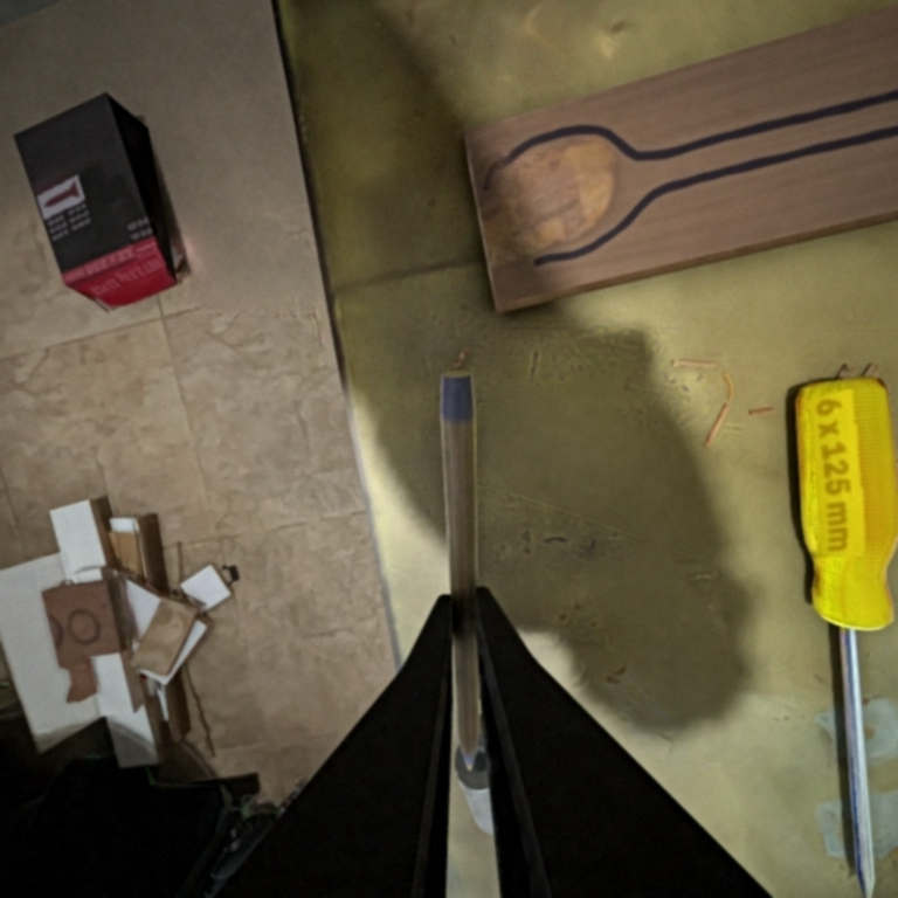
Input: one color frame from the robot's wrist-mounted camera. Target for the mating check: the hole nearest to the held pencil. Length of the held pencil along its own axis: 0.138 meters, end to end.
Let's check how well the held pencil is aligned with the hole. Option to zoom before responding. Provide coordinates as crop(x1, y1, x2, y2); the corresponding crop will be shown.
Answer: crop(400, 680, 530, 810)
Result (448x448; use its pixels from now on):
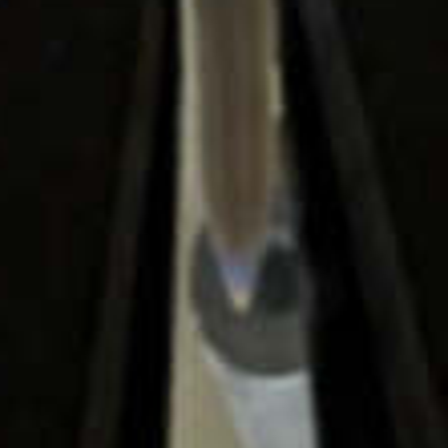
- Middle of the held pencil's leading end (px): [241, 300]
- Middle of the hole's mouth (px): [273, 271]
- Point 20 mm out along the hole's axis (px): [239, 169]
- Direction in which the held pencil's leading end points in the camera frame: [0.04, 0.91, 0.41]
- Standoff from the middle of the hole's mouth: 4 mm
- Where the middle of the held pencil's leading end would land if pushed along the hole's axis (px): [248, 320]
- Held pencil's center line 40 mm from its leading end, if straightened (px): [158, 76]

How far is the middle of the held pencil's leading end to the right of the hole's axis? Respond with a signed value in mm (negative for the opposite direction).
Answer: -4

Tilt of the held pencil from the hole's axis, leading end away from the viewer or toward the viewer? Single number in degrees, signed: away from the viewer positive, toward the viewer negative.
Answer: -0.1

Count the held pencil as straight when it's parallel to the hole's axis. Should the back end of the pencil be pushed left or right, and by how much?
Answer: Left, 9.9°

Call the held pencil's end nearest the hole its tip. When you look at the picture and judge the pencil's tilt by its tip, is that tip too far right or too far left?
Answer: The tip is too far left.

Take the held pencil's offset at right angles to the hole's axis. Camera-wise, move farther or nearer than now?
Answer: Farther

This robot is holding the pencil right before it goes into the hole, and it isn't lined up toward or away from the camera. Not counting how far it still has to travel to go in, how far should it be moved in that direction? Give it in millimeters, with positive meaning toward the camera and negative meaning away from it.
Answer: -3 mm
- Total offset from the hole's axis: 5 mm
